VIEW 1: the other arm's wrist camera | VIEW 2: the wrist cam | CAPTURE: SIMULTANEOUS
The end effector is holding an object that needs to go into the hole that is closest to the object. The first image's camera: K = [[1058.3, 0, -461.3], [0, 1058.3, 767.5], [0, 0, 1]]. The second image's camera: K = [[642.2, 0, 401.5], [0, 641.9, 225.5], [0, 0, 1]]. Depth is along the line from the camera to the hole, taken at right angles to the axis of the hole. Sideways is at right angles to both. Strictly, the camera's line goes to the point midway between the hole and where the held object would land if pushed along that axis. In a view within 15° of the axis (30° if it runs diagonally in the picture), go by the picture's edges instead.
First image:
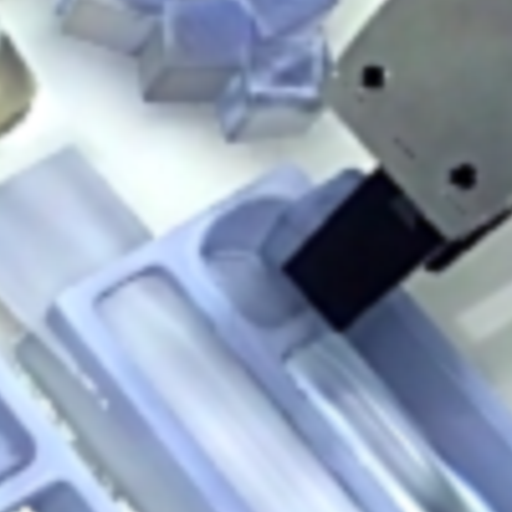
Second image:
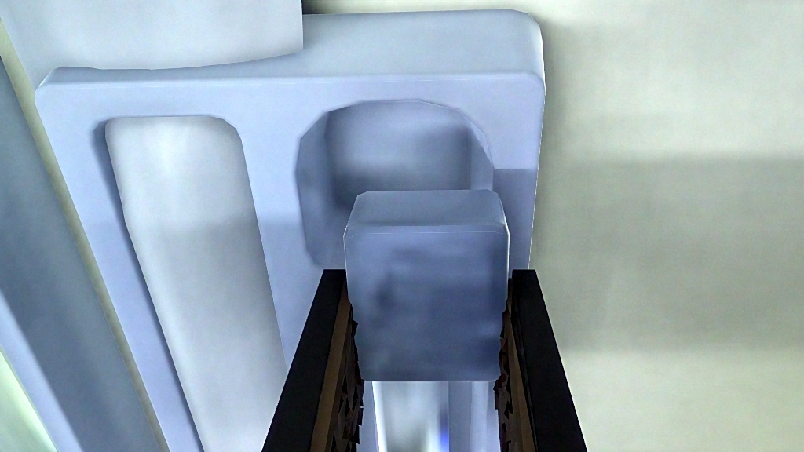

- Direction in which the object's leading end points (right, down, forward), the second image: [0.05, -0.39, 0.92]
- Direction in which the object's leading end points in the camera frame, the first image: [0.16, 0.33, 0.93]
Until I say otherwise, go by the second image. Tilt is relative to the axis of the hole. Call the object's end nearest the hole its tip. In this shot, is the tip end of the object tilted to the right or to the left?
It's tilted to the right.
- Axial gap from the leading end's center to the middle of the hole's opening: 5.8 mm
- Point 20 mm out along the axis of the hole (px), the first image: (320, 217)
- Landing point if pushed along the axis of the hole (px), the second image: (428, 246)
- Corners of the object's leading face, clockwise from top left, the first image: (250, 255), (323, 210), (405, 273), (330, 319)
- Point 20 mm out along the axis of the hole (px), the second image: (391, 269)
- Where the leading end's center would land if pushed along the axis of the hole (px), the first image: (313, 276)
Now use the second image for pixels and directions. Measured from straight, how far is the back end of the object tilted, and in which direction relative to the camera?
11°, toward the camera
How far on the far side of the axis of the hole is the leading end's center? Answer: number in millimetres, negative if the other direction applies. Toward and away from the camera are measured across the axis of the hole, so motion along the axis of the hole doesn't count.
9.6
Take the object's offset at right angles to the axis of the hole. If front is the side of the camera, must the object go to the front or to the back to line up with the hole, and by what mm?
To the front, 9.6 mm.
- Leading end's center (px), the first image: (326, 264)
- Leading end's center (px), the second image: (428, 263)
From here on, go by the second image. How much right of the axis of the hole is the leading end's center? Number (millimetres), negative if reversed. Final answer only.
6.8
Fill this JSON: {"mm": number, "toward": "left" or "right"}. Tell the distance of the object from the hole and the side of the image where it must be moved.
{"mm": 6.8, "toward": "left"}
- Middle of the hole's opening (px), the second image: (395, 205)
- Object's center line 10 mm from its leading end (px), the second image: (428, 288)
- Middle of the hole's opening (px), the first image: (276, 262)
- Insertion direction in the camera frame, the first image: [0.04, 0.18, 0.98]
